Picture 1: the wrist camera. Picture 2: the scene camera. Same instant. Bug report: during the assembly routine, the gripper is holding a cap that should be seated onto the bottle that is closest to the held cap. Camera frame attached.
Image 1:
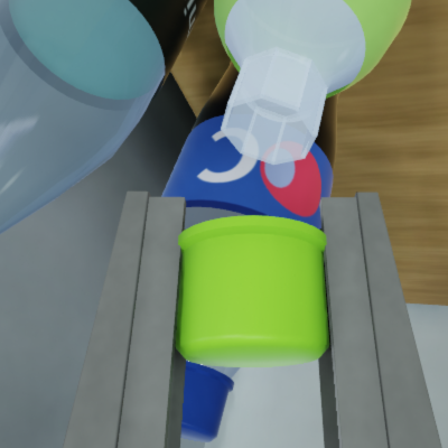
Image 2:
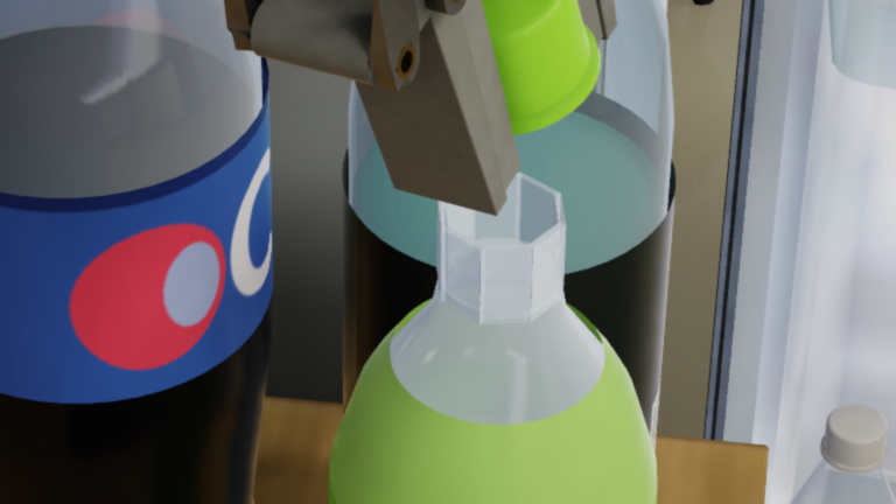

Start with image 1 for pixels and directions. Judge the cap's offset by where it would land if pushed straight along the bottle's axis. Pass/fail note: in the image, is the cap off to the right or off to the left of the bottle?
Off to the right

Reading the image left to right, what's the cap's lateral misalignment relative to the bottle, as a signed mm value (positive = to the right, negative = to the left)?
+4.1 mm

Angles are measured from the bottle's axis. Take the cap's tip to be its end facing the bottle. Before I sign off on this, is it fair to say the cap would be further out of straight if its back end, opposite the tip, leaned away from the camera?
Yes

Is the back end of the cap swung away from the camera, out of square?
Yes

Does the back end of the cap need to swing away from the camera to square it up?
No

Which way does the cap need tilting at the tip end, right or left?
Right

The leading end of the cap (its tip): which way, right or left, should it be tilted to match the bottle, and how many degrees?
Right, 14.7°

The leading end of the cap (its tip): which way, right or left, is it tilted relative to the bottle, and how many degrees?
Left, 14.7°

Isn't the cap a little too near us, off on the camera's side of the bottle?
Yes

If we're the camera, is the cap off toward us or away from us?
toward us
